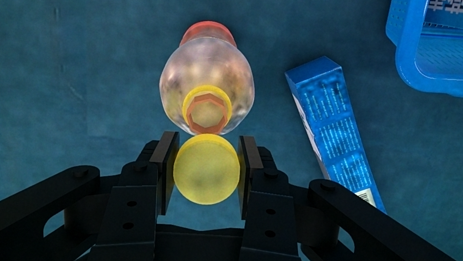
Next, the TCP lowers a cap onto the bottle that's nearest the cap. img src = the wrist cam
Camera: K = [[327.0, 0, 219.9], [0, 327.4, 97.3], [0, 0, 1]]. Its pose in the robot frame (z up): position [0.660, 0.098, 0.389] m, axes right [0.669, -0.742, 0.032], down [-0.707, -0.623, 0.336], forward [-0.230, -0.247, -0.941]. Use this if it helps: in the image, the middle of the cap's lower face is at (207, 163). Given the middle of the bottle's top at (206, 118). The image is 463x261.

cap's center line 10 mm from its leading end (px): (206, 170)
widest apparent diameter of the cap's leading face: 62 px
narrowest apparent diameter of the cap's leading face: 60 px
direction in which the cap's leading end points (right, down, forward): [-0.03, -0.11, 0.99]
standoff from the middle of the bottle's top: 37 mm
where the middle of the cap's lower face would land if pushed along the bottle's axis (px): (207, 129)
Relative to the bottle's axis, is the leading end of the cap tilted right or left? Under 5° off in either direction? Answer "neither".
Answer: neither
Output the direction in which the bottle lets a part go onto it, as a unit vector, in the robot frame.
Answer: [0.00, 0.00, -1.00]
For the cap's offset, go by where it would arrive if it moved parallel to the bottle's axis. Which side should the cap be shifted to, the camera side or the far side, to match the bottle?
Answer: The camera side, 7 mm.
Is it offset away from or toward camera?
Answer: Away
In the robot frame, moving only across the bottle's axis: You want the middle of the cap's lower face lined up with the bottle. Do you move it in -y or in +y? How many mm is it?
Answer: +y, 5 mm
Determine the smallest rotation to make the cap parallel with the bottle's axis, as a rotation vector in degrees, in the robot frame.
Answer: [9, -10, 0]
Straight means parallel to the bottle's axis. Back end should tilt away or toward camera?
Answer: away
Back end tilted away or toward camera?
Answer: toward
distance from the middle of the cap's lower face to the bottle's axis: 7 mm
